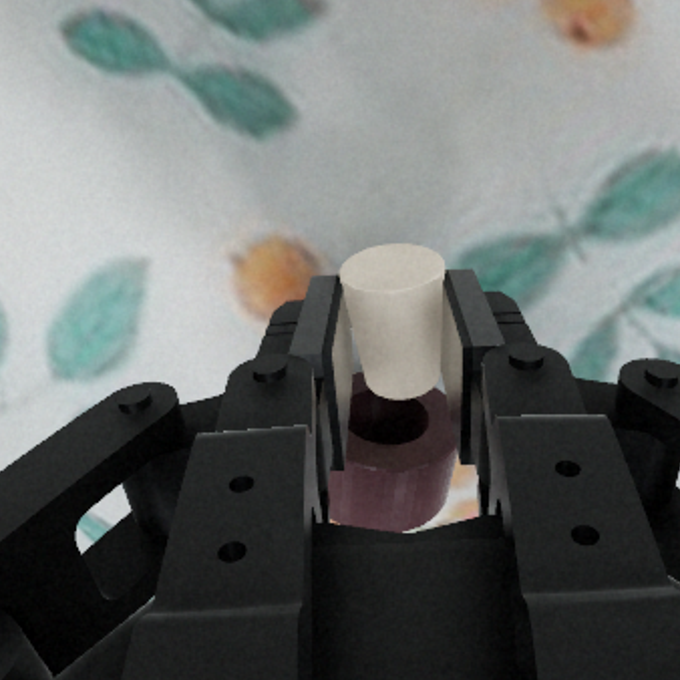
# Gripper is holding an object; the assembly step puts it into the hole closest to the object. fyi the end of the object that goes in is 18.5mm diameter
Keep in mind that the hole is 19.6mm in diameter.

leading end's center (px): (402,376)
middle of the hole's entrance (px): (385,415)
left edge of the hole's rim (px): (341,409)
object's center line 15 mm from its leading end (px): (396,317)
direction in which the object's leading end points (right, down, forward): [0.09, 0.77, 0.64]
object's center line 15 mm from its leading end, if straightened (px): (411,316)
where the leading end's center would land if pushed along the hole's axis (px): (397,413)

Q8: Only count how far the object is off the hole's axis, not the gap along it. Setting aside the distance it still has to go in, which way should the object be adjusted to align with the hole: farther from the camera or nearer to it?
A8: Nearer

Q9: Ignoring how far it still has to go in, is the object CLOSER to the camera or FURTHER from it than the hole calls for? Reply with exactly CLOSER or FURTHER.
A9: FURTHER

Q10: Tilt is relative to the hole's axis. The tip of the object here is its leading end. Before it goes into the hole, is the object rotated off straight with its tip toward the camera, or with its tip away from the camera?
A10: It's rotated with its tip away from the camera.

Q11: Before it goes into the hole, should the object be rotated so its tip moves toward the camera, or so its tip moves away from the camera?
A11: It should be rotated so its tip moves toward the camera.

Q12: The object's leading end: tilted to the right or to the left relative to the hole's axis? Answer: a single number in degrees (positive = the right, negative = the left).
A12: 11

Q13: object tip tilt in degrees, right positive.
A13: 11
